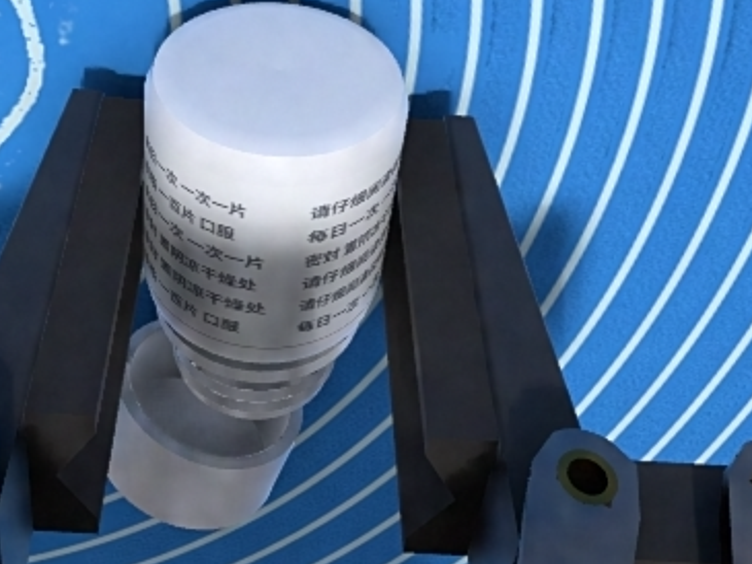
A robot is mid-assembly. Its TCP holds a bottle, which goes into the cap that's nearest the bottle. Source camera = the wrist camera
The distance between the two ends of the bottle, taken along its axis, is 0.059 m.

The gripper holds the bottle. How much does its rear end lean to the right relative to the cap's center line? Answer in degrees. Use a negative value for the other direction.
-12
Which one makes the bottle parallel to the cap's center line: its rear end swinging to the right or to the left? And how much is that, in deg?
right, 12 degrees
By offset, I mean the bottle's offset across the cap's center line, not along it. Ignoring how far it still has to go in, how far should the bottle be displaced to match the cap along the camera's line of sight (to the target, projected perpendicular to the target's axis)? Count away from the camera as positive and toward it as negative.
-3.2 mm
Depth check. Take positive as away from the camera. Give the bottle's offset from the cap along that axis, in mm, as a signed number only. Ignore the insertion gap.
+3.2
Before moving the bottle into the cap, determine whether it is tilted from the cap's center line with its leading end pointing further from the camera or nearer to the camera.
further
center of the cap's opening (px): (212, 385)
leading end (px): (253, 353)
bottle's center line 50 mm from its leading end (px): (274, 116)
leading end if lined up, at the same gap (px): (224, 354)
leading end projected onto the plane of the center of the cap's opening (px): (240, 383)
